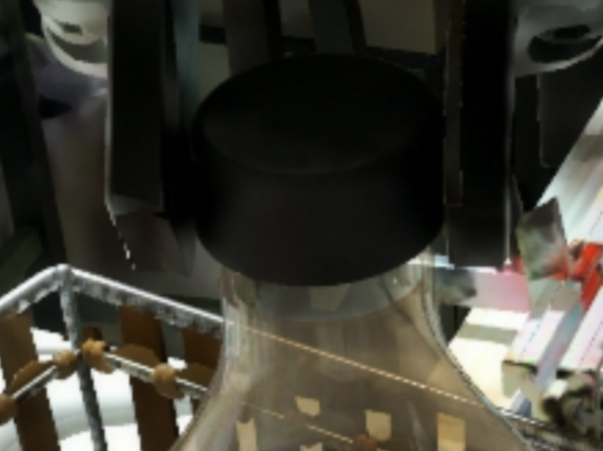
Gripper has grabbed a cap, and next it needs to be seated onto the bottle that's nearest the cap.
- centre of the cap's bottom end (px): (321, 213)
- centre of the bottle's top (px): (328, 269)
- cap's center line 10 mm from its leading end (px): (317, 141)
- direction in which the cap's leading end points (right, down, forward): [0.02, 0.80, 0.60]
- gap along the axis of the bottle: 7.4 mm
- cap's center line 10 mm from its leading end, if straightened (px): (315, 137)
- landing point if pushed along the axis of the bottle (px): (326, 267)
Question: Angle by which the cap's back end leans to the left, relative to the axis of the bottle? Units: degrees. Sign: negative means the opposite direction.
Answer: -1
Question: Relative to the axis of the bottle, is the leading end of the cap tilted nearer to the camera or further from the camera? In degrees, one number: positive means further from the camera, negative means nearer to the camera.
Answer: 5
